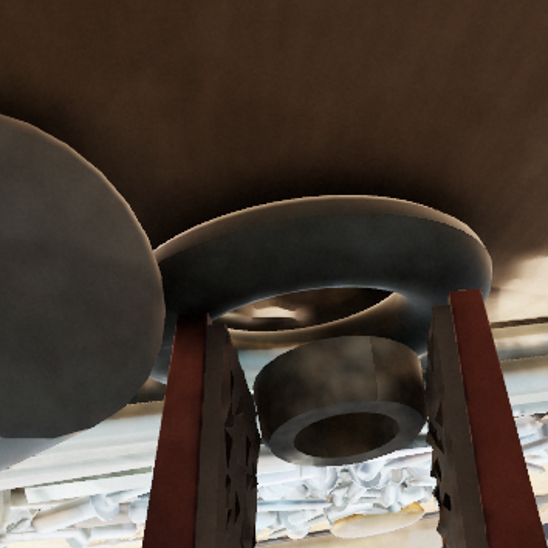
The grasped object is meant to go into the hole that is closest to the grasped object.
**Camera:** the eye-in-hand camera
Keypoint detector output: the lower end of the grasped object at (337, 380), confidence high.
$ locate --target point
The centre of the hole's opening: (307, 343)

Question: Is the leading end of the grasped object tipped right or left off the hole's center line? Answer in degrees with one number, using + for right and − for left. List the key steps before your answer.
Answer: Leading end at (337, 380)
10 mm back along its center line: (348, 448)
If it were straight, that would be at (349, 452)
The difference has a component of 0.9 px left
At about 7.67 px/mm, that's 0.9 / 7.67 = 0.1 mm
Its tail end leans asin(0.1 / 10) = 1° that way, so its leading end points right
Answer: 1
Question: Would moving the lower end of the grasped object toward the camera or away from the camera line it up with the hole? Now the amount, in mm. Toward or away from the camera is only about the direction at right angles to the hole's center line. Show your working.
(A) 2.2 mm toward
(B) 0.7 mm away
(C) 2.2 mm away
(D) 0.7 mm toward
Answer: Leading end at (337, 380), hole at (307, 343)
Gap along the axis ≈ 5.1 mm
Pushed straight in, it lands at (330, 345)
Its miss has a component of 5.5 px away from the camera
Scale that way ≈ 2.45 px/mm
Offset = 5.5 / 2.45 = 2.2 mm
Answer: A
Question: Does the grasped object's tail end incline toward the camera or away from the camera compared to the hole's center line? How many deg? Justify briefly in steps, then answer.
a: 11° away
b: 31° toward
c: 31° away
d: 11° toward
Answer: If it were straight, the grasped object would be seen about 73° from end-on
It's seen about 62° from end-on
Its tail end leans 73 - 62 = 11° toward the camera, so its leading end points away from the camera
Answer: d
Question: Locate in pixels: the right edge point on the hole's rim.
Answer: (429, 322)
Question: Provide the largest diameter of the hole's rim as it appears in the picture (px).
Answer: 246 px
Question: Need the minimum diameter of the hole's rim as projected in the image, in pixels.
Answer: 85 px
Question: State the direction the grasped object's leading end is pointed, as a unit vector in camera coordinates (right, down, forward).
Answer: [-0.13, -0.86, 0.50]
